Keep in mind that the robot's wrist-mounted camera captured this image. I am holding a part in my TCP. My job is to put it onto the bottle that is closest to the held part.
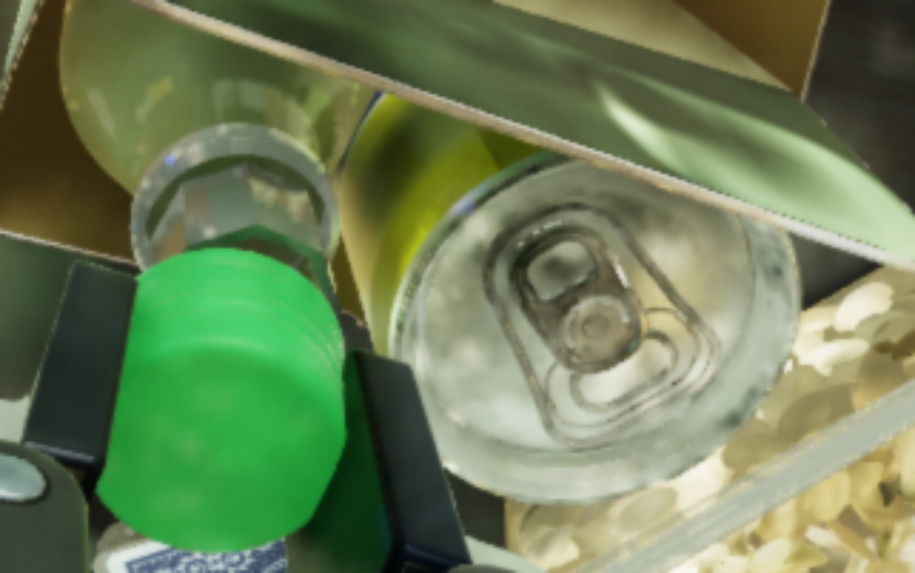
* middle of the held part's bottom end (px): (223, 344)
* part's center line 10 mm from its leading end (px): (218, 402)
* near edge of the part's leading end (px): (210, 241)
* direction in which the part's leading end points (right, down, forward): [-0.02, -0.37, 0.93]
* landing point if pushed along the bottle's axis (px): (221, 327)
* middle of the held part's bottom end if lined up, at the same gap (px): (250, 323)
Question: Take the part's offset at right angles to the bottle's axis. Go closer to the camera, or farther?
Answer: Closer.
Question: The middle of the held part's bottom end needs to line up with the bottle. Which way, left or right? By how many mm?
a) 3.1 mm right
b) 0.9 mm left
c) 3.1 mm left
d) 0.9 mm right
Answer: a
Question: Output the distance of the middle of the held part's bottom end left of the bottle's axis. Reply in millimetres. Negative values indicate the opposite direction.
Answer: 3.1
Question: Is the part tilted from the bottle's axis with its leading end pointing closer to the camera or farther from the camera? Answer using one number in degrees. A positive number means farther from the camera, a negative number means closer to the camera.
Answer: 1
